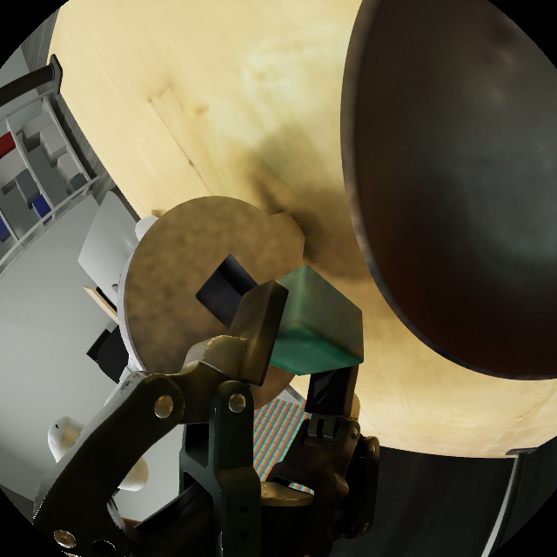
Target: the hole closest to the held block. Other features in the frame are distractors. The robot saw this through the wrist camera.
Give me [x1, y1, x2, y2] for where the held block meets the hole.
[120, 220, 340, 440]
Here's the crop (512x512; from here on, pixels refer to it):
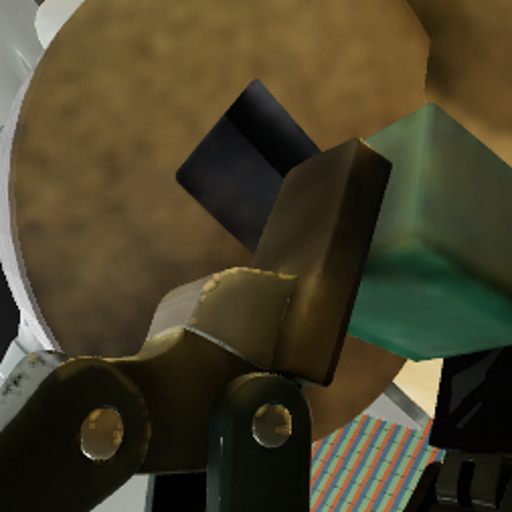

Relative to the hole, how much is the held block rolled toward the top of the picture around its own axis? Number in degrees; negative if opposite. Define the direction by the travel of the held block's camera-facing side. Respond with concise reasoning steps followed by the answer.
Across its leading end, its midline runs from [344, 335] to [364, 222]
Matched to the hole, that would run from [334, 329] to [373, 229]
So it's rolled about 12° toward the bottom of the picture
Answer: -12

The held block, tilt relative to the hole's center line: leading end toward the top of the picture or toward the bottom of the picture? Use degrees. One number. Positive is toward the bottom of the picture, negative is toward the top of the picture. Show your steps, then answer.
Leading end at [355, 276]
30 mm back along its center line: [473, 235]
If it were straight, that would be at [478, 280]
The difference has a component of 45.5 px toward the top of the picture
At about 5.93 px/mm, that's 45.5 / 5.93 = 7.7 mm
Its tail end leans asin(7.7 / 30) = 15° that way, so its leading end points toward the bottom of the picture
Answer: +15

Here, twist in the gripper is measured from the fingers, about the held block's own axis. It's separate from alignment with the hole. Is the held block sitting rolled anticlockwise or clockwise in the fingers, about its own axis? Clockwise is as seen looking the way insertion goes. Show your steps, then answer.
Across its leading end, its midline runs from [344, 335] to [364, 222]
Square in the fingers, that would run from [343, 334] to [365, 223]
So it's rolled about 2° anticlockwise
Answer: anticlockwise

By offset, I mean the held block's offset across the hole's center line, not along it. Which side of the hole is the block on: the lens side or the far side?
the far side

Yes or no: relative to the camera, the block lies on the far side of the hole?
Yes
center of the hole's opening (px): [284, 195]
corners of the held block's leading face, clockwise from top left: [291, 178], [426, 259], [414, 364], [260, 296]
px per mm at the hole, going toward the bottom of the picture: 4.6
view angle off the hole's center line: 36°
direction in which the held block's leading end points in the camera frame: [-0.68, 0.39, 0.62]
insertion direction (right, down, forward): [-0.70, 0.14, 0.70]
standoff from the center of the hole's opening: 15.0 mm
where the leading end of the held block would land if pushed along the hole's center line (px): [309, 273]
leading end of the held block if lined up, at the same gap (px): [328, 190]
